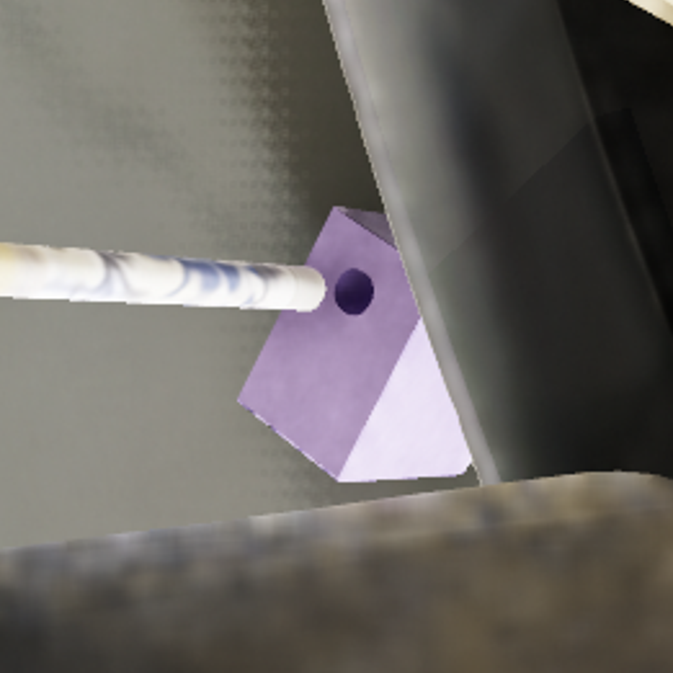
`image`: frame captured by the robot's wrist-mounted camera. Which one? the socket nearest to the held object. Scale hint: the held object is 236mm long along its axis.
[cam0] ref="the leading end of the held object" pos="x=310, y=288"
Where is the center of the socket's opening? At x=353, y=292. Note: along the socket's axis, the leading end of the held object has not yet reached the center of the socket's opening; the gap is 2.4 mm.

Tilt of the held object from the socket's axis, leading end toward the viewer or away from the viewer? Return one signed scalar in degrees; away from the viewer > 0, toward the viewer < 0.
-1

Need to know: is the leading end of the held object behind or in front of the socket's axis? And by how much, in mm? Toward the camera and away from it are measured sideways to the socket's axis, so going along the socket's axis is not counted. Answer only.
7.4 mm behind
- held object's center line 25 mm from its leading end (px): x=222, y=283
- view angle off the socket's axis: 33°
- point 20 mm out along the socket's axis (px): x=287, y=285
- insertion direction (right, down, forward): [0.58, 0.14, 0.80]
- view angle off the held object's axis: 35°
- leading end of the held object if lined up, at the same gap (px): x=346, y=291
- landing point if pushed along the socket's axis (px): x=318, y=289
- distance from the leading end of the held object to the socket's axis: 7.4 mm
